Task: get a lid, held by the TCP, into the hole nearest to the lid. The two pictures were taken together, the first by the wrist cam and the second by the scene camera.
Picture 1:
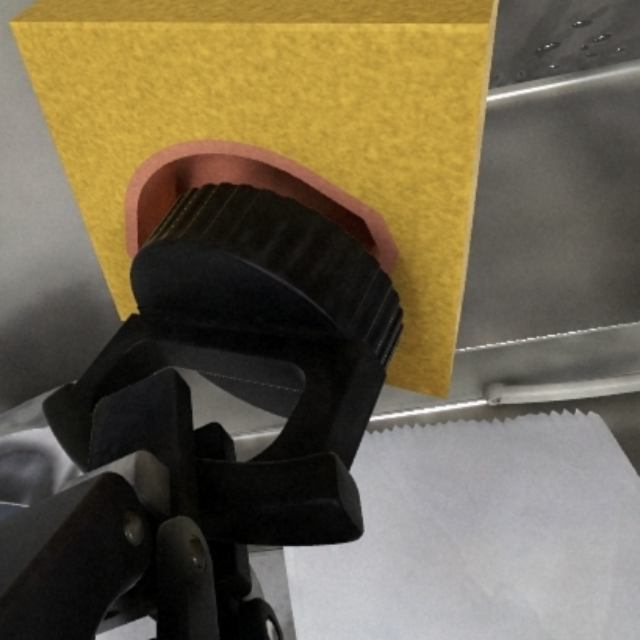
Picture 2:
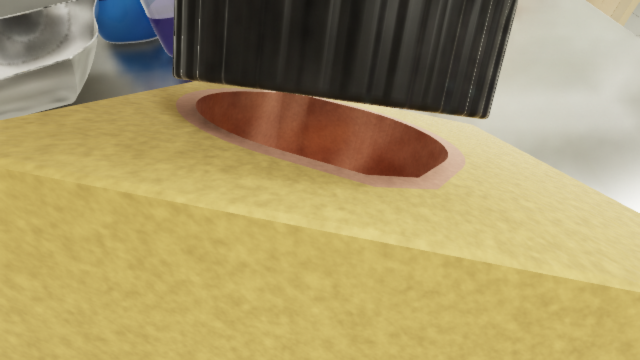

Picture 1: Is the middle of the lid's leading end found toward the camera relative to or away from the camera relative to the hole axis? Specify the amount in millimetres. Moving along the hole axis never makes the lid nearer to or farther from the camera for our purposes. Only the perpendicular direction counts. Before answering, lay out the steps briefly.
Picture 1: leading end at (276, 279), hole at (245, 252)
Picture 2: leading end at (330, 99), hole at (326, 119)
Let g be the gap along the axis, d the offset away from picture 1's camera, and s the offset to the right in picture 1
s ≈ 10.9 mm
In picture 1 it looks 2.5 mm out along the axis: 0.76 g + 0.65 d - 0.03 s = 2.5
In picture 2 it looks 0.0 mm across the axis (right is positive): -0.92 d - 0.39 s = 0.0
Solving: g = 7.7 mm, d = -4.6 mm
So: toward, 4.6 mm
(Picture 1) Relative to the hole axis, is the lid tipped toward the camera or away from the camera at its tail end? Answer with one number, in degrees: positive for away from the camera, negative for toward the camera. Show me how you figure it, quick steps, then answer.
If it were straight, the lid would be seen about 51° from end-on
It's seen about 57° from end-on
Its tail end leans 57 - 51 = 6° away from the camera, so its leading end points toward the camera
So: 6
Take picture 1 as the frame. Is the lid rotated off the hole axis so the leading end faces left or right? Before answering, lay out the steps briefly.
Leading end at (276, 279)
30 mm back along its center line: (222, 368)
If it were straight, that would be at (236, 368)
The difference has a component of 12.8 px left
At about 4.22 px/mm, that's 12.8 / 4.22 = 3.0 mm
Its tail end leans asin(3.0 / 30) = 6° that way, so its leading end points right
So: right
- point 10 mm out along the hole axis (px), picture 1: (232, 277)
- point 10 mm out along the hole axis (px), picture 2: (333, 84)
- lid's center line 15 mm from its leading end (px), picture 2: (339, 32)
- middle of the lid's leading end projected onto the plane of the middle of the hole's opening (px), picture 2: (324, 129)
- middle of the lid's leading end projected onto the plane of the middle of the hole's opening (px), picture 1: (284, 259)
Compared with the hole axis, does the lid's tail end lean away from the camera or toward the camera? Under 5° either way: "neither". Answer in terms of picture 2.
away
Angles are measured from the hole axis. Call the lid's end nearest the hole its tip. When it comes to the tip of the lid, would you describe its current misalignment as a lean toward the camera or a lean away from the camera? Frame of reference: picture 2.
Toward
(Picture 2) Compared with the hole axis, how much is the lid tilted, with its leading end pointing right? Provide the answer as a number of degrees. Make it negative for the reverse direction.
4
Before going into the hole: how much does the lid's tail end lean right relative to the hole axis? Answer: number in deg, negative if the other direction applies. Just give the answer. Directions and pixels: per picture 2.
-4
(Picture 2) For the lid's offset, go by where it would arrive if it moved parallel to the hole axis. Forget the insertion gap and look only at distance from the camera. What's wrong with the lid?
Too close to the camera.
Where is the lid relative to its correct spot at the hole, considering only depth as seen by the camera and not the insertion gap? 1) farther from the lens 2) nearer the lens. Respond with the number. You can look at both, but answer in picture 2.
2
